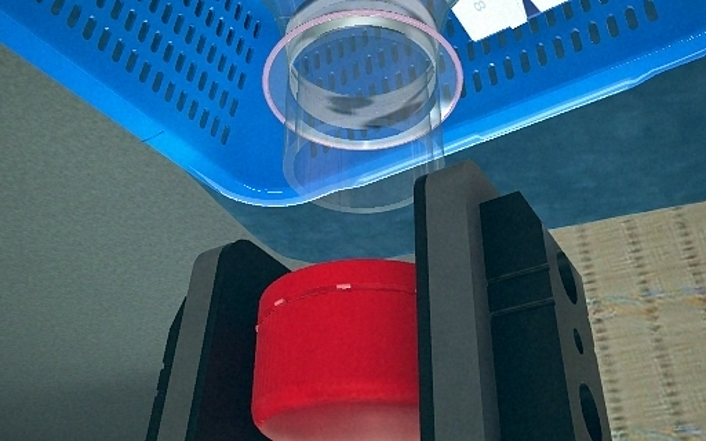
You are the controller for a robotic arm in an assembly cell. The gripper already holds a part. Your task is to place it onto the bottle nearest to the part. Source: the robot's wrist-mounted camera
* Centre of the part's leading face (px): [369, 311]
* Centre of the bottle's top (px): [363, 170]
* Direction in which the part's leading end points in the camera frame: [0.02, -0.85, 0.53]
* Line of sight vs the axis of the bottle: 54°
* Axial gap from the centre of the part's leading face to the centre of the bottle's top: 22.4 mm

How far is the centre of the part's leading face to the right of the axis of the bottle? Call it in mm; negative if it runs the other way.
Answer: 0.5

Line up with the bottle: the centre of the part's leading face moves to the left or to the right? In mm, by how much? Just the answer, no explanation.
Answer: Left, 0.5 mm

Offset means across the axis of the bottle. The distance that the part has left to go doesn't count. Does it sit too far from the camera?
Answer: Yes.

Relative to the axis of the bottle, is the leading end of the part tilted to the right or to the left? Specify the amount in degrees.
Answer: Right, 1°
